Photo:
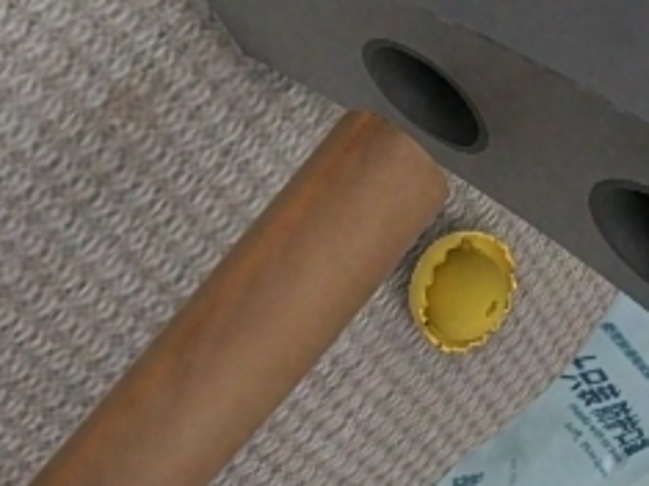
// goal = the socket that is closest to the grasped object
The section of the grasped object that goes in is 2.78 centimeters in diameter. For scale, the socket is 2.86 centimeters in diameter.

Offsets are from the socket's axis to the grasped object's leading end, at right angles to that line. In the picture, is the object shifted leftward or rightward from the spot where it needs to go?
It's shifted rightward.
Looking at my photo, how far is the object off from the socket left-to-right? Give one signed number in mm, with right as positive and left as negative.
+3 mm
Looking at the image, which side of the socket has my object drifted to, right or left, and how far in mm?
Right, 3 mm
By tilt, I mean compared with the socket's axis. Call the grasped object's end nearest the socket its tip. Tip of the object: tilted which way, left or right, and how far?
2° to the left
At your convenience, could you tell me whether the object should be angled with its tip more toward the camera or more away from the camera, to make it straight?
Toward
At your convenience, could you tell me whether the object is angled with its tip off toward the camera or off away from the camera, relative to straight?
Away
